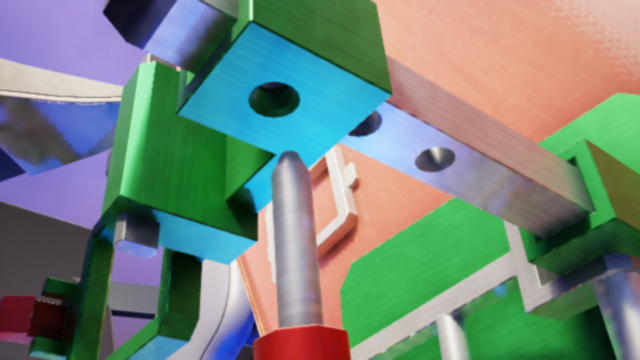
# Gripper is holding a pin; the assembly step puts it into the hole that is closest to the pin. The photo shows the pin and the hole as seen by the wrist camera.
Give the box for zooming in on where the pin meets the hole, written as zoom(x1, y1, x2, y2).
zoom(80, 20, 410, 350)
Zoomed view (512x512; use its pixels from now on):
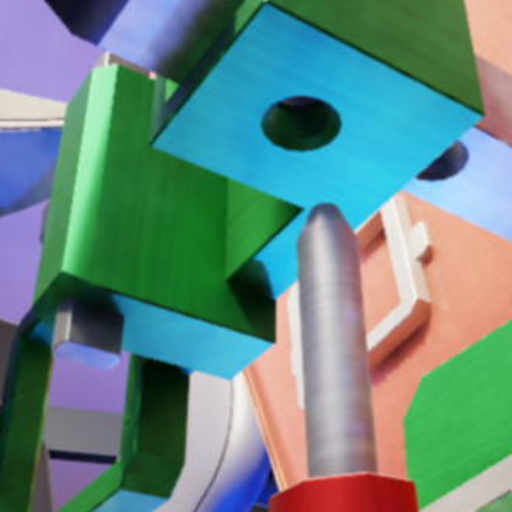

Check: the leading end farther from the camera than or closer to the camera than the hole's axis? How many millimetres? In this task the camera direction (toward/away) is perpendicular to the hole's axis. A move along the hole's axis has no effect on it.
Closer, 0.6 mm
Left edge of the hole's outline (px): (268, 124)
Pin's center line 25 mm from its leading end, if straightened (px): (335, 440)
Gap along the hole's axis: 12.3 mm

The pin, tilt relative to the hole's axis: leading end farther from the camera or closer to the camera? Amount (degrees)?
Closer, 5.2°

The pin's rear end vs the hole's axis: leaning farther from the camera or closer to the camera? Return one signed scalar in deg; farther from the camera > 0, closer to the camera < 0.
5.2
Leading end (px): (324, 208)
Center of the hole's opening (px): (301, 123)
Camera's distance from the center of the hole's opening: 10.5 cm
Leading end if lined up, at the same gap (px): (304, 213)
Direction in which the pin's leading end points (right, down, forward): [-0.08, -0.85, 0.52]
